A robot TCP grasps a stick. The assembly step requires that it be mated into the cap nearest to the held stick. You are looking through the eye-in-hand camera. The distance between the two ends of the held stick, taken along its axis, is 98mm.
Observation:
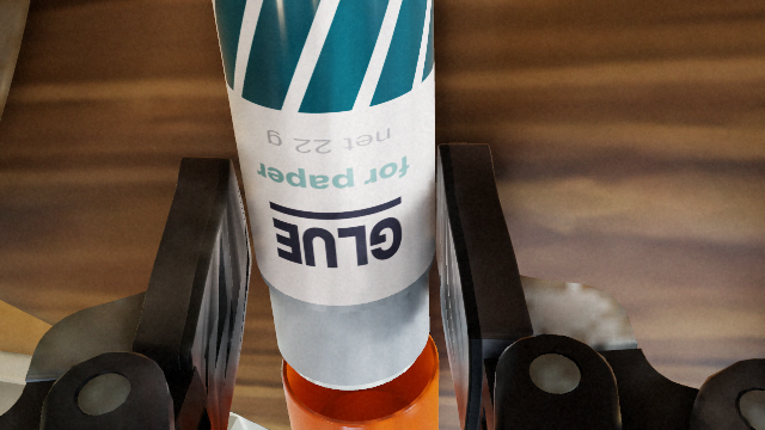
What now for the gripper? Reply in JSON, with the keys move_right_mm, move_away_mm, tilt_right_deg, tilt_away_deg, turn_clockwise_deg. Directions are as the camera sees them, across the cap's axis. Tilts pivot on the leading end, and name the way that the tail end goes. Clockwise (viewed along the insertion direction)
{"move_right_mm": 0.6, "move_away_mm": 3.7, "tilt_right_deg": 0, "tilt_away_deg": -3, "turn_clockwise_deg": 0}
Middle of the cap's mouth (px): [359, 360]
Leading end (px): [354, 342]
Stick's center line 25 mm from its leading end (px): [342, 217]
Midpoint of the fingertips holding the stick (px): [344, 202]
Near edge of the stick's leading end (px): [359, 395]
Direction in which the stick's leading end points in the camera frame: [0.05, 0.82, 0.58]
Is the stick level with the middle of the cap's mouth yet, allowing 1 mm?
No
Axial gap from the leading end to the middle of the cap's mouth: 8.7 mm
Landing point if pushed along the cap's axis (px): [358, 377]
